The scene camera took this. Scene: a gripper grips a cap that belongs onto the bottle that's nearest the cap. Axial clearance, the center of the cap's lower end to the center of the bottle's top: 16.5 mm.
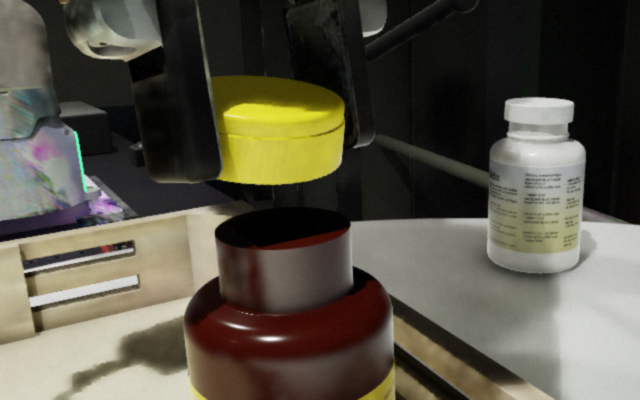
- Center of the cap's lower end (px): (258, 153)
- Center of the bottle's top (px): (282, 226)
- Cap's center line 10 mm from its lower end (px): (259, 112)
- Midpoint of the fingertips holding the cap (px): (270, 165)
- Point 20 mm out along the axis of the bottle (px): (277, 142)
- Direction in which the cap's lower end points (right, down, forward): [-0.08, 0.92, 0.39]
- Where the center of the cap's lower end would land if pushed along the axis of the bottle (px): (263, 219)
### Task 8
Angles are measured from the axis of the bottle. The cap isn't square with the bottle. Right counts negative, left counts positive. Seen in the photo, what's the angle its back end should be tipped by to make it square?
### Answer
7°
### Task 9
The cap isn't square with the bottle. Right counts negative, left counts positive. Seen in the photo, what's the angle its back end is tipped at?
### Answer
-7°
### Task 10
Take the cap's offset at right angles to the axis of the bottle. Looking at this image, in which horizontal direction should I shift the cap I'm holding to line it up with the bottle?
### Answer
To the right.
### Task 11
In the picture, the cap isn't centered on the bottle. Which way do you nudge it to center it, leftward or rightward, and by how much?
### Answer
Rightward, 5 mm
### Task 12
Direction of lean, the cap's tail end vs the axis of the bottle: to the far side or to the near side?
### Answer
Near side
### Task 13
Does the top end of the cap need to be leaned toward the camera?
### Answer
No
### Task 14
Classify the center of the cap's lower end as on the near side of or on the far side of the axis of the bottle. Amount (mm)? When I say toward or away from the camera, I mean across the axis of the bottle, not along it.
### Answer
Far side, 7 mm
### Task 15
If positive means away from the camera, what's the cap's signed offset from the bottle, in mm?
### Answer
+7 mm
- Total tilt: 11°
